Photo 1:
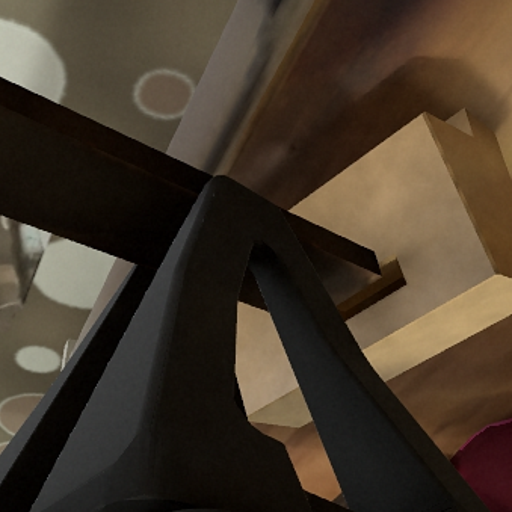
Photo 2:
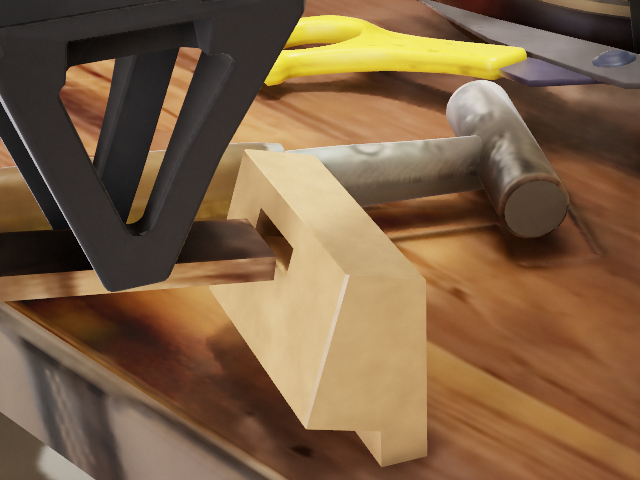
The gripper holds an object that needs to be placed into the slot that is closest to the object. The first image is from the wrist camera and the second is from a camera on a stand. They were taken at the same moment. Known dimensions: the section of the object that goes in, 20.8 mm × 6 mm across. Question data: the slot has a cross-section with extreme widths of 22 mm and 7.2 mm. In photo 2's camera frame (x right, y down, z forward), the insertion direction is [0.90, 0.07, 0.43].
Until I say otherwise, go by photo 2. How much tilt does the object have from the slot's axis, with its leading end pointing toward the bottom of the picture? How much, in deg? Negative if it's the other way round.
-7.3
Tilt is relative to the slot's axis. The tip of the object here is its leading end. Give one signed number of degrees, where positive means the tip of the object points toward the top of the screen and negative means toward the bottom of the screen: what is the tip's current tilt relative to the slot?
7.3
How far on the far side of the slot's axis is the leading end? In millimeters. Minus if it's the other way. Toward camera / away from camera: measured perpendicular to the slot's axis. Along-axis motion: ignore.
-1
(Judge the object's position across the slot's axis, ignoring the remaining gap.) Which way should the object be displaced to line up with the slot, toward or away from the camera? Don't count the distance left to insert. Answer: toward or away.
away
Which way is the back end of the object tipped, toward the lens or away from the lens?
Away from the lens
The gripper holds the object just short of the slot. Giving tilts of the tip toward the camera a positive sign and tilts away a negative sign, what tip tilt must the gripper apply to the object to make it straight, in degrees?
-2.0°
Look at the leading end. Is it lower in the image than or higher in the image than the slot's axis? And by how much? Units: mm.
2 mm lower
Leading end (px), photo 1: [340, 289]
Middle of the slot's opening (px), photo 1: [358, 294]
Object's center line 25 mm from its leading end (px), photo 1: [250, 252]
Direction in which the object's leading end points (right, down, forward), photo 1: [0.78, 0.35, 0.52]
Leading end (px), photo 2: [261, 248]
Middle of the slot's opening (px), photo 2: [273, 241]
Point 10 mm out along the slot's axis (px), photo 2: [233, 238]
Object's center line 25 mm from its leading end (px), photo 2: [158, 255]
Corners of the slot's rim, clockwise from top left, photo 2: [260, 207], [293, 248], [286, 276], [253, 234]
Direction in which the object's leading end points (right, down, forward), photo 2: [0.92, -0.06, 0.40]
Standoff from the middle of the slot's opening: 3 mm
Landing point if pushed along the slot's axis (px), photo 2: [274, 249]
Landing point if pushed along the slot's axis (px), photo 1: [350, 292]
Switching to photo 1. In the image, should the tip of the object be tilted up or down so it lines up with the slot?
up
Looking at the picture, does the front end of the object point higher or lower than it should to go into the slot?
lower
